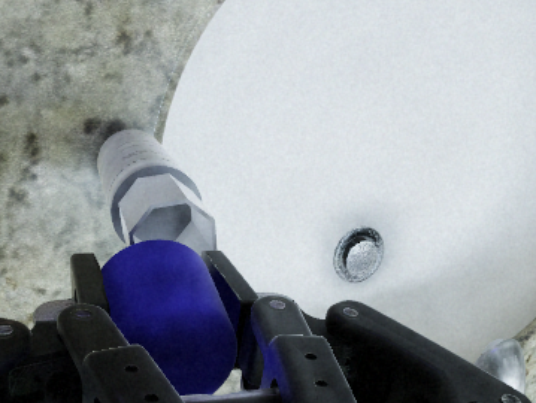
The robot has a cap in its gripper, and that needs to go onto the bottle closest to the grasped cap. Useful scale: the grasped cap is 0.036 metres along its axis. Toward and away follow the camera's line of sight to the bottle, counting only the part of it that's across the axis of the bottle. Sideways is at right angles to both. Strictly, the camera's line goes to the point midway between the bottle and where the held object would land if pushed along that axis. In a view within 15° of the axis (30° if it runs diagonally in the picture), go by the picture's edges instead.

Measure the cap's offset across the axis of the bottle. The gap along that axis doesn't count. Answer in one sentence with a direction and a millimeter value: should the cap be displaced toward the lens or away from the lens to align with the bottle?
It should be displaced 4.8 mm toward the lens.
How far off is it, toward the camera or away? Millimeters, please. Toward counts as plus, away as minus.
-4.8 mm
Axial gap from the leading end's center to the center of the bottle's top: 14.5 mm
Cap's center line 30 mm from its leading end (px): (171, 358)
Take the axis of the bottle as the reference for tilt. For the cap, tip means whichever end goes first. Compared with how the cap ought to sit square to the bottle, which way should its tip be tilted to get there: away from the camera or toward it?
Away from the camera
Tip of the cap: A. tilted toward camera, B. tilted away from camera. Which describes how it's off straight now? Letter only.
A
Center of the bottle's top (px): (174, 244)
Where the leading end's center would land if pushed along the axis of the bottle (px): (145, 271)
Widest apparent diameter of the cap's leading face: 119 px
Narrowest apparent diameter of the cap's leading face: 95 px
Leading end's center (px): (152, 291)
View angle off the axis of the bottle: 24°
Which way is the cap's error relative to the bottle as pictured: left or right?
Left
